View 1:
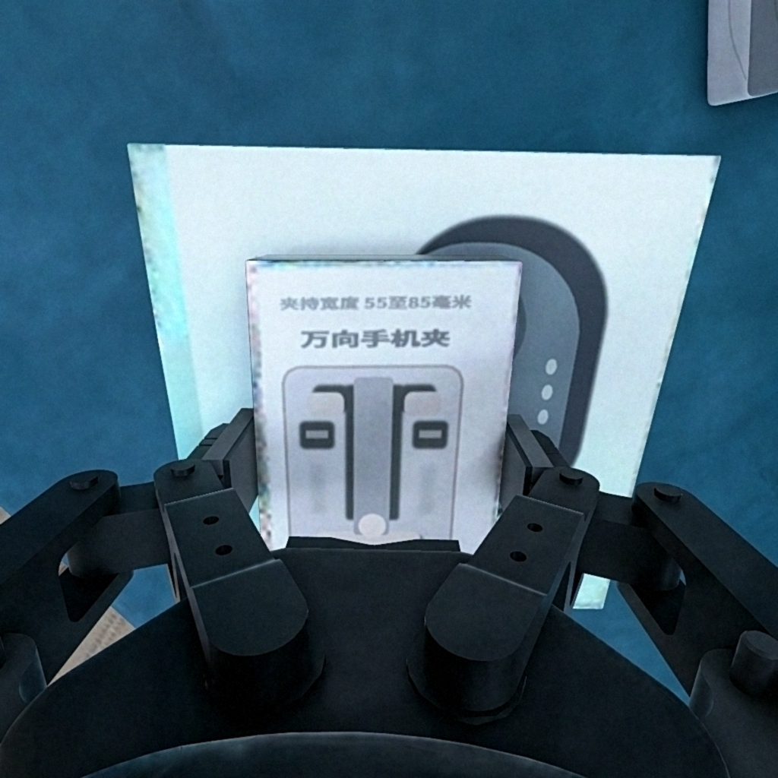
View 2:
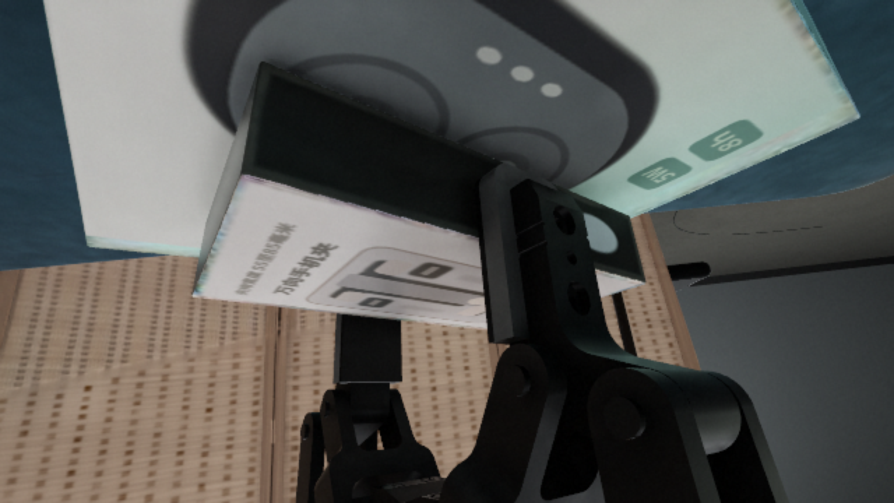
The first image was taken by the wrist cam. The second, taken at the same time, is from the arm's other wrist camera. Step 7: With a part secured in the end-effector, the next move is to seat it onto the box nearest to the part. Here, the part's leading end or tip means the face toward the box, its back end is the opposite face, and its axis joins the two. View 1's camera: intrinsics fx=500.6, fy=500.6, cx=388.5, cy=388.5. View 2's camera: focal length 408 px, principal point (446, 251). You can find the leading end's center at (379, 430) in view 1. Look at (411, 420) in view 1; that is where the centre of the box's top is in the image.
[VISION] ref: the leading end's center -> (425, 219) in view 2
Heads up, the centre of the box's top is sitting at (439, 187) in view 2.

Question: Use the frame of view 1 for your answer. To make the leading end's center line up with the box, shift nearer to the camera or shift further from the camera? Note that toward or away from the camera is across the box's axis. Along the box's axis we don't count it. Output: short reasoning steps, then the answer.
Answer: View 1: leading end at (379, 430), box at (411, 420)
View 2: leading end at (425, 219), box at (439, 187)
Let g be the gap along the axis, d the offset away from view 1's camera, and s the offset to the right in view 1
s ≈ -10.4 mm
In view 1 it looks 2.7 mm out along the axis: 0.45 g + 0.89 d + 0.06 s = 2.7
In view 2 it looks 9.1 mm out along the axis: 0.88 g + 0.29 d - 0.38 s = 9.1
Solving: g = 5.5 mm, d = 0.9 mm
Answer: Nearer
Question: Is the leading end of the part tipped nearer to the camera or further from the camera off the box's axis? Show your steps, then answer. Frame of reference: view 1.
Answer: Leading end at (379, 430)
20 mm back along its center line: (377, 457)
If it were straight, that would be at (377, 462)
The difference has a component of 4.6 px nearer to the camera
At about 3.01 px/mm, that's 4.6 / 3.01 = 1.5 mm
Its back end leans asin(1.5 / 20) = 4° that way, so its leading end points further from the camera
Answer: Further
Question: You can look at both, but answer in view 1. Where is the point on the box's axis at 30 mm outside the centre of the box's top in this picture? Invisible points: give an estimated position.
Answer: (414, 468)
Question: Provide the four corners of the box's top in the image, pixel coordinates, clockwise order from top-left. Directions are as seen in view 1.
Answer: (122, 139), (723, 154), (607, 611), (199, 600)
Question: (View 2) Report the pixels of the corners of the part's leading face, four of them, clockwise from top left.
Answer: (261, 58), (632, 215), (486, 279), (201, 223)
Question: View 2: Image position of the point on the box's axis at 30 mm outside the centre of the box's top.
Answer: (451, 286)
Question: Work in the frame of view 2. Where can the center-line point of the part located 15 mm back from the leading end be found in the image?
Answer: (427, 265)
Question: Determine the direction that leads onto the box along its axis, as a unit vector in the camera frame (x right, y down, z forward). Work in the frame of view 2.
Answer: [-0.11, -0.93, 0.34]
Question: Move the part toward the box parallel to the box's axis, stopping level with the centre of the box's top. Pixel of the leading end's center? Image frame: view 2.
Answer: (424, 203)
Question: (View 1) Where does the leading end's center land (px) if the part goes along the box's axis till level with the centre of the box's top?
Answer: (380, 422)
